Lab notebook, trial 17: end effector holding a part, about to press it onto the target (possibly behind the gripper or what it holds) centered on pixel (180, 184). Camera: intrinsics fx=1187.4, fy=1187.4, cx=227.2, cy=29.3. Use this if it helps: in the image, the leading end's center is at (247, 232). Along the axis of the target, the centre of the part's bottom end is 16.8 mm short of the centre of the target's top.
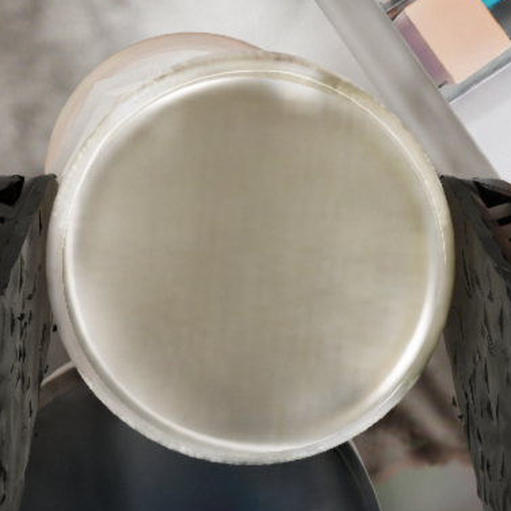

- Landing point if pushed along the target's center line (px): (253, 218)
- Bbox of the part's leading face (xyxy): [63, 49, 430, 412]
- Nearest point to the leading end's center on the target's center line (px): (163, 193)
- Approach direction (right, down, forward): [0.06, 0.08, 0.99]
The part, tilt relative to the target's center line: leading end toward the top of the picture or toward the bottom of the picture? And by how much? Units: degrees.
8 deg up
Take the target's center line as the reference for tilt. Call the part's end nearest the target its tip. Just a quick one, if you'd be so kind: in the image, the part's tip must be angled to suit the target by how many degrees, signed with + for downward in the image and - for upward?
+8°
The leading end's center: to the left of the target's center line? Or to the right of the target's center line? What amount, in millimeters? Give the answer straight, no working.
7.9 mm right
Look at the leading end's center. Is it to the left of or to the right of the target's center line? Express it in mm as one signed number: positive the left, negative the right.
-7.9
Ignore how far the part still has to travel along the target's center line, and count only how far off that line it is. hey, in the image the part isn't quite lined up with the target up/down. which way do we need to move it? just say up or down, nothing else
up
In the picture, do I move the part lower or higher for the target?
Move it higher in the picture.
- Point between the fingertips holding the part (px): (246, 203)
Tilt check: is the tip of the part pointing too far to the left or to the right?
left
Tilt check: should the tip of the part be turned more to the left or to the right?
right
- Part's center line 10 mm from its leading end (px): (250, 257)
